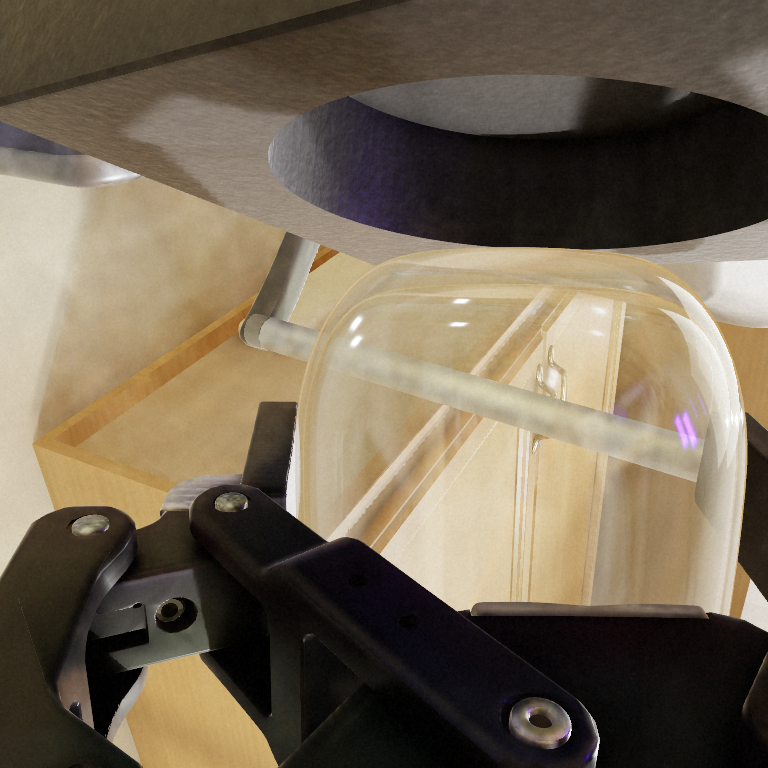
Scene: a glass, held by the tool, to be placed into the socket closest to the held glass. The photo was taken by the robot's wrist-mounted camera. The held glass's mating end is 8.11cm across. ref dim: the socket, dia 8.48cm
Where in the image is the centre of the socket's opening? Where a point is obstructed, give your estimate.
(527, 189)
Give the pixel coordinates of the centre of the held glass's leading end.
(517, 260)
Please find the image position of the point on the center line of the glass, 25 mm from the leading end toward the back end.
(513, 390)
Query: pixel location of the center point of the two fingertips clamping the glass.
(495, 428)
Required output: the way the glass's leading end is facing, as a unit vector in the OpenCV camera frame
[0.03, -1.00, -0.05]
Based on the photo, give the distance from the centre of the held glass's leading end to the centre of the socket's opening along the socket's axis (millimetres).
6.8
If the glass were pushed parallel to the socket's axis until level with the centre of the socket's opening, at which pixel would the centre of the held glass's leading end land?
(520, 225)
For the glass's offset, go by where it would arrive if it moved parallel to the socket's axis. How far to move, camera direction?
23.1 mm toward the camera.
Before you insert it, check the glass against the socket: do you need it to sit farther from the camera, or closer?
Closer
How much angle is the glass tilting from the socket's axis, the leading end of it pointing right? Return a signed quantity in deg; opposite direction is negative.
-2
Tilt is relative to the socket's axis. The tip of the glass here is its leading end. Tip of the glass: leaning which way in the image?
Left
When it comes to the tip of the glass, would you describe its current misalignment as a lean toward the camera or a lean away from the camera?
Toward
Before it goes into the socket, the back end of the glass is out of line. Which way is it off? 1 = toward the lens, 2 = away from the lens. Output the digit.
2
